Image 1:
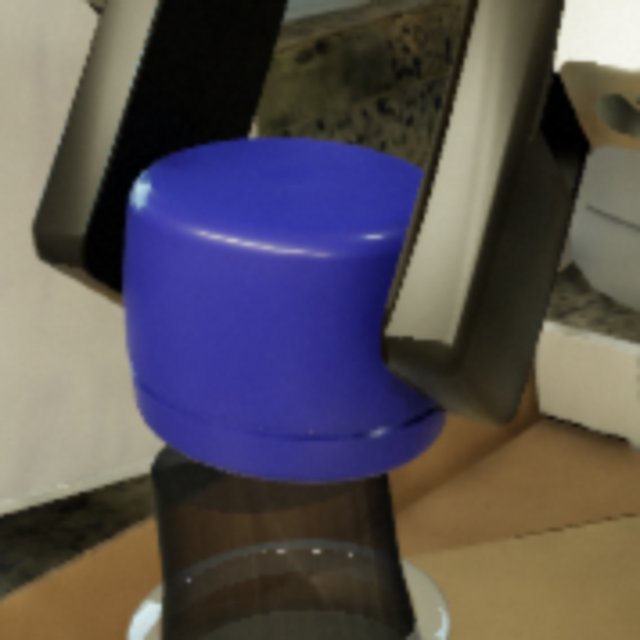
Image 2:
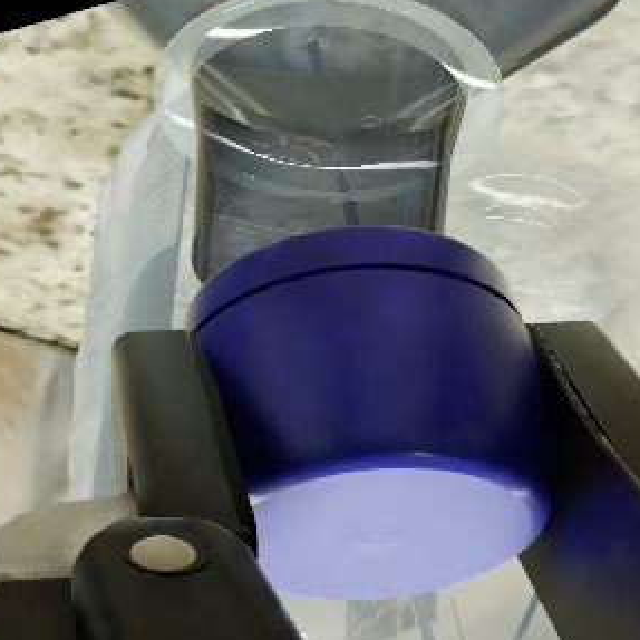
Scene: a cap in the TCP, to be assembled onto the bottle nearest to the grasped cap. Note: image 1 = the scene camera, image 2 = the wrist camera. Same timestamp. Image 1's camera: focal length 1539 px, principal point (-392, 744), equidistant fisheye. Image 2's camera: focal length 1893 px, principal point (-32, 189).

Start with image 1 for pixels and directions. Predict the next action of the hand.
Tilt the cap's tail end 9° left and 3° away from the camera, pivoting on its leading end. Shift the cap 0.28 cm left. Then slide it straight on.
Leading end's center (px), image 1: (290, 408)
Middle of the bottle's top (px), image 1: (267, 455)
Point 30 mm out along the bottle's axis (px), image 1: (215, 144)
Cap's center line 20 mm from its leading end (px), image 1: (293, 200)
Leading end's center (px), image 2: (345, 313)
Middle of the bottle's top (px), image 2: (314, 266)
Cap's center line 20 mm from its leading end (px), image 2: (372, 518)
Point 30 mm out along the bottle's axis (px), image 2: (294, 575)
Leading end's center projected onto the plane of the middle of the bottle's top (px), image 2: (347, 266)
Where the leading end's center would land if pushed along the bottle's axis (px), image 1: (296, 457)
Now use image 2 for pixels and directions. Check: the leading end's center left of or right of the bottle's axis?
Right
